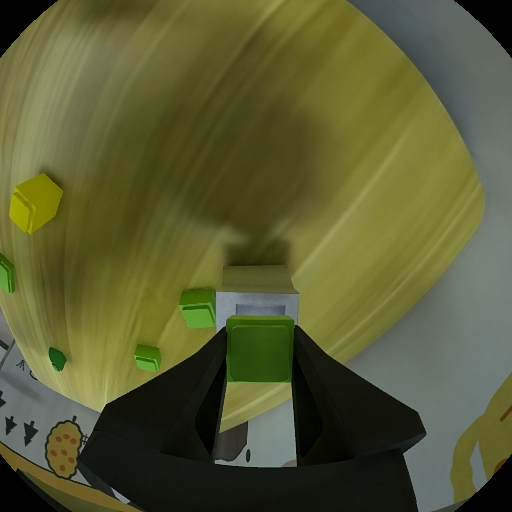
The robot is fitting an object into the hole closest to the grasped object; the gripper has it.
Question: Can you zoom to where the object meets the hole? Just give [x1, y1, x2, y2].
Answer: [190, 290, 300, 400]
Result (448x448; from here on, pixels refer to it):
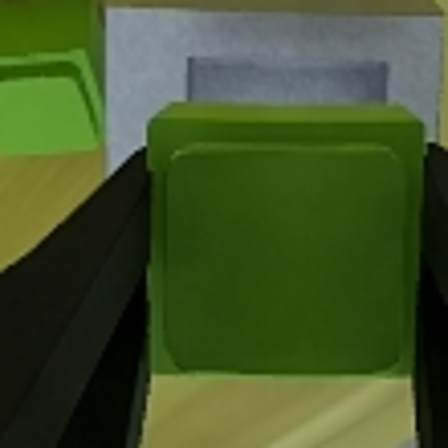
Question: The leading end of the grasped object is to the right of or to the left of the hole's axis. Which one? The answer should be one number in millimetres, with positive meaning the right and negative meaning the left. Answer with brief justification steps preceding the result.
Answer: Leading end at (284, 219), hole at (284, 155)
Gap along the axis ≈ 32.6 mm
Pushed straight in, it lands at (284, 144)
Its miss has a component of 0.1 px to the left
Scale that way ≈ 5.93 px/mm
Offset = 0.1 / 5.93 = 0.0 mm
Answer: 0.0
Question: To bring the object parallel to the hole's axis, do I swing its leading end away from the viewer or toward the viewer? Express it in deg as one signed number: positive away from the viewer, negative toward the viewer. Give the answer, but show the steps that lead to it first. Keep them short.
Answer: Leading end at (284, 219)
20 mm back along its center line: (285, 258)
If it were straight, that would be at (285, 285)
The difference has a component of 26.3 px toward the viewer
At about 7.68 px/mm, that's 26.3 / 7.68 = 3.4 mm
Its back end leans asin(3.4 / 20) = 10° that way, so its leading end points away from the viewer
Answer: -10
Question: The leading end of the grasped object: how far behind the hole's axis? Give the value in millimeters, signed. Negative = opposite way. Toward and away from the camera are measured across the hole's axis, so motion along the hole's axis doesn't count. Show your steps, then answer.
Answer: Leading end at (284, 219), hole at (284, 155)
Gap along the axis ≈ 32.6 mm
Pushed straight in, it lands at (284, 144)
Its miss has a component of 10.9 px toward the viewer
Scale that way ≈ 5.53 px/mm
Offset = 10.9 / 5.53 = 2.0 mm
Answer: -2.0
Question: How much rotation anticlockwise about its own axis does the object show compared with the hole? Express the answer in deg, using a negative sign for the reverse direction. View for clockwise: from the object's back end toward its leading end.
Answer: +1
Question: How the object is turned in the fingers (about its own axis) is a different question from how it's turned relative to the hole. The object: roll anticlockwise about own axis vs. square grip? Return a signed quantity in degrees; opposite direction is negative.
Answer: +1
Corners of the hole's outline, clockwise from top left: (186, 56), (389, 61), (378, 246), (184, 241)
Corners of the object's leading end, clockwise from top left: (167, 101), (405, 103), (399, 326), (167, 324)
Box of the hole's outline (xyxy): [184, 56, 389, 246]
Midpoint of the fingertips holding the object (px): (287, 185)
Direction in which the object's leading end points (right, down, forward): [0.02, 0.16, 0.99]
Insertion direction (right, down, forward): [0.02, -0.01, 1.00]
